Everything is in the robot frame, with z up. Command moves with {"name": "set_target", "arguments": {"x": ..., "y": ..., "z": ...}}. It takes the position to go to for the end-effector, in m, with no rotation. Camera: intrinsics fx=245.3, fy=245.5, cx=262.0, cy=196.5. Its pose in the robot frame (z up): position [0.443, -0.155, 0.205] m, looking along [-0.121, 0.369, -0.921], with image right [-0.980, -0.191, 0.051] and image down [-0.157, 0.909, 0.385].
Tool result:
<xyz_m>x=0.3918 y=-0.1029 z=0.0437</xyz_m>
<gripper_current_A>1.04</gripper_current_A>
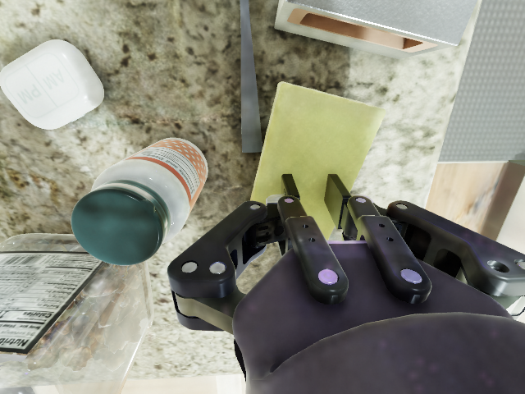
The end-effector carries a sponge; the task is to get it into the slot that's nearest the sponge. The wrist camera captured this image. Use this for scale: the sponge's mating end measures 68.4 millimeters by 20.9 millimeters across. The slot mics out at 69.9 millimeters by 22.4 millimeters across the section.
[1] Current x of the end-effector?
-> 0.3918 m

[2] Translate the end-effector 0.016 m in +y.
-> {"name": "set_target", "arguments": {"x": 0.3918, "y": -0.0869, "z": 0.0437}}
